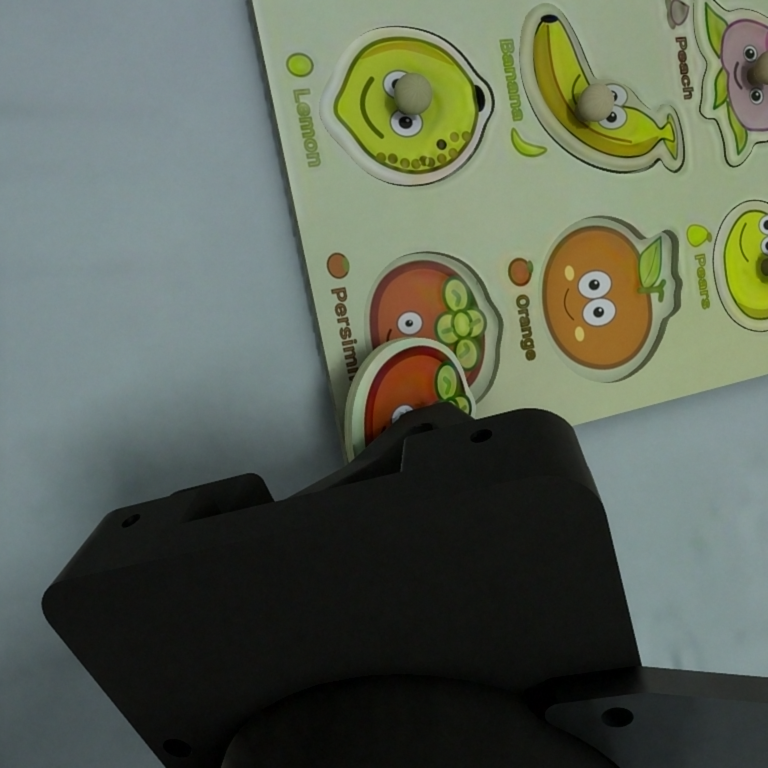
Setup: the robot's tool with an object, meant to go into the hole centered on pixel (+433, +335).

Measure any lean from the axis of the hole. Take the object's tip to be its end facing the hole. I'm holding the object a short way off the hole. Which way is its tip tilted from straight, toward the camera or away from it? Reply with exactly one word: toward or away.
toward
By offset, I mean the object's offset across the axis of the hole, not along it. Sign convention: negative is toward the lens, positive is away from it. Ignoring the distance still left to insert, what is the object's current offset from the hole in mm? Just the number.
-10
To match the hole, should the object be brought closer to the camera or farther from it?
Farther
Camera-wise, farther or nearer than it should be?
Nearer
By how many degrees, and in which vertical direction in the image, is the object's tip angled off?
4° up
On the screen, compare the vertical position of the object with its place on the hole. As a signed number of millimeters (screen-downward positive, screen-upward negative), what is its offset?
+28 mm
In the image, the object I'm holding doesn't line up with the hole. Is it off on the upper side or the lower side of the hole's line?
lower
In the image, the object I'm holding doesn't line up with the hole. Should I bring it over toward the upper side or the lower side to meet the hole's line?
upper
